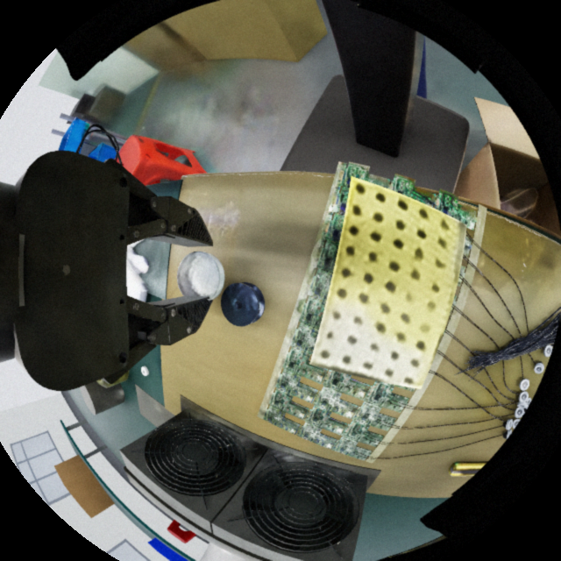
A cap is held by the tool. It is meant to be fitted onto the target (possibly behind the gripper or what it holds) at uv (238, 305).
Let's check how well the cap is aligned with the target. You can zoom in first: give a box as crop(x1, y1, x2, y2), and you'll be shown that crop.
crop(130, 210, 290, 370)
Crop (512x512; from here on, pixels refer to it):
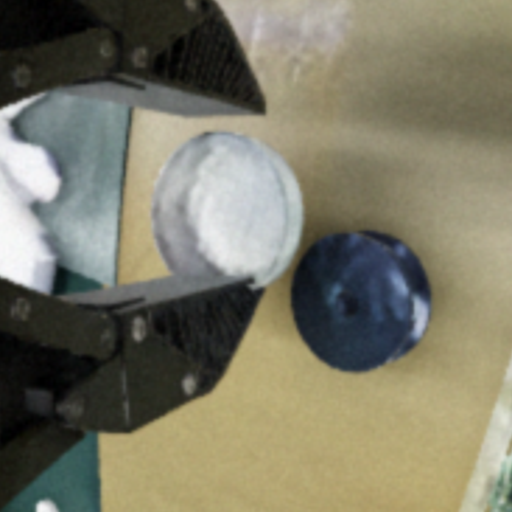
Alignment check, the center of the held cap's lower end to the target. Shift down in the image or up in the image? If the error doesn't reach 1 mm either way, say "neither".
down
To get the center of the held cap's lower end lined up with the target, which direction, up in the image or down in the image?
down
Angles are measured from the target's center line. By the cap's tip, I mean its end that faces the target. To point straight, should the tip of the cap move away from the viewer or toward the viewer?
toward
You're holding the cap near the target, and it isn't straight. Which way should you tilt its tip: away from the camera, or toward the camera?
toward
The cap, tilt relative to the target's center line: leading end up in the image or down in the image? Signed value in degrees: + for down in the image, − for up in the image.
-2
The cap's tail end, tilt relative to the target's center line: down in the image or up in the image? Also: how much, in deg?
down, 2°
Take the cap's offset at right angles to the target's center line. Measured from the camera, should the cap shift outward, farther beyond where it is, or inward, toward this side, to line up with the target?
Inward
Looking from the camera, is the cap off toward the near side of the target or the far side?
Far side
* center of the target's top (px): (347,304)
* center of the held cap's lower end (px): (231,214)
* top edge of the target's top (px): (336,232)
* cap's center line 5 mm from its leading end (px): (222,215)
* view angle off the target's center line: 33°
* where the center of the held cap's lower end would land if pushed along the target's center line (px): (267,212)
